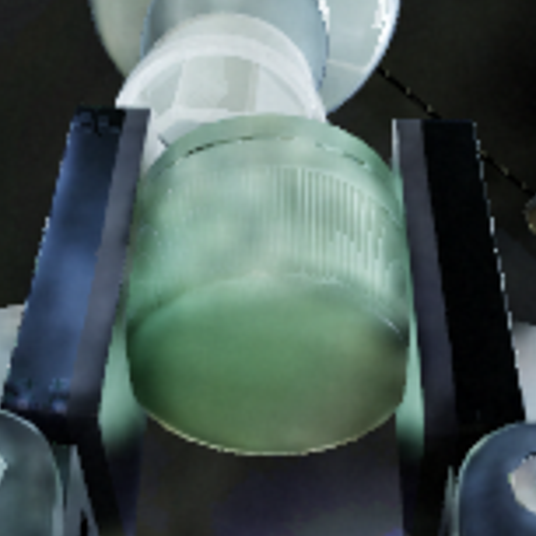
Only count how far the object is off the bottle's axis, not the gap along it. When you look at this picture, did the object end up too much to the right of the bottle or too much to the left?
right
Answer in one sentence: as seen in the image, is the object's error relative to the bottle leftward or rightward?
Its error is rightward.
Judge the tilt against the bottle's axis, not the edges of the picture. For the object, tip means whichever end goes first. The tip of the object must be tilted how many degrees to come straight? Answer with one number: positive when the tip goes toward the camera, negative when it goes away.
-14°
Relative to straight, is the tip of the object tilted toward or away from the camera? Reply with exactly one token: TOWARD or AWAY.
TOWARD
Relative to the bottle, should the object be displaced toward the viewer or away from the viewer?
Away from the viewer
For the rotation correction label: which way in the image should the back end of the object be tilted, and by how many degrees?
Left, 2°
